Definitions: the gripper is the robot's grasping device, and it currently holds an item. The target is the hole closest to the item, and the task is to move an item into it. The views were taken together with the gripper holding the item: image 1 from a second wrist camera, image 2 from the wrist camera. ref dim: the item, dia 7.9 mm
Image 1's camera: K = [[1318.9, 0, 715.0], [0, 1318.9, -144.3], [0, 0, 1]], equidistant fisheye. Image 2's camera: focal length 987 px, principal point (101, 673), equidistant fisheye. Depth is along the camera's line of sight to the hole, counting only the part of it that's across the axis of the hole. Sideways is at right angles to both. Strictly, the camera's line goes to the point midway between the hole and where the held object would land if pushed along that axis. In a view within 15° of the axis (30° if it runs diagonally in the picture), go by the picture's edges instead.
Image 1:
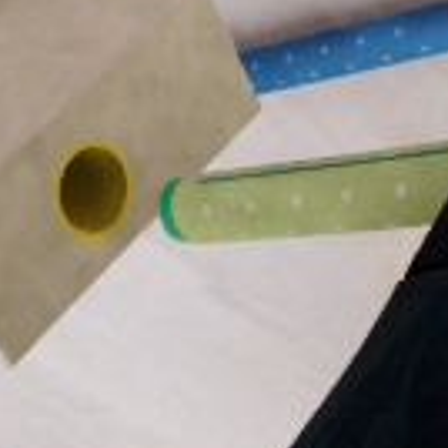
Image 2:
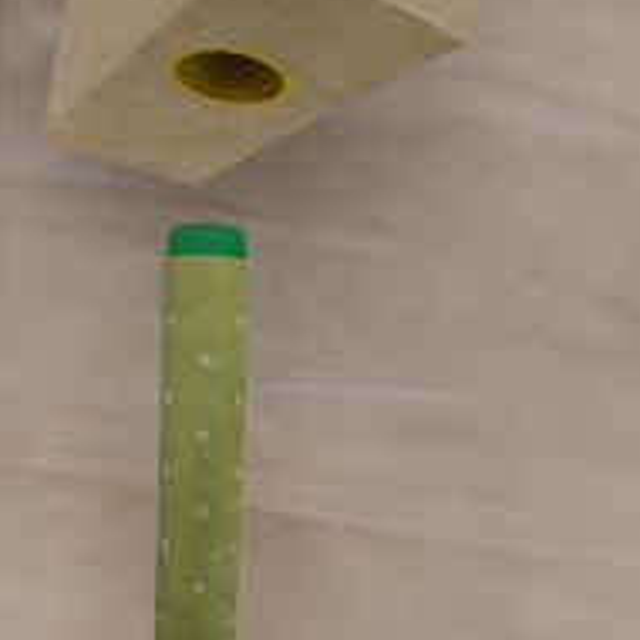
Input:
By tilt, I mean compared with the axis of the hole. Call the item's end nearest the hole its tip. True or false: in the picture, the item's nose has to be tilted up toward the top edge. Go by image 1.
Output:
True
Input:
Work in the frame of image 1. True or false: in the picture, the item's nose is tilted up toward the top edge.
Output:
False
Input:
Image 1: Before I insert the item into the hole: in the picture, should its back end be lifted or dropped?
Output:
Dropped
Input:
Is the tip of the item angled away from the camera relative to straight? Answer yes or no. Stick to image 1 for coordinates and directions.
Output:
yes
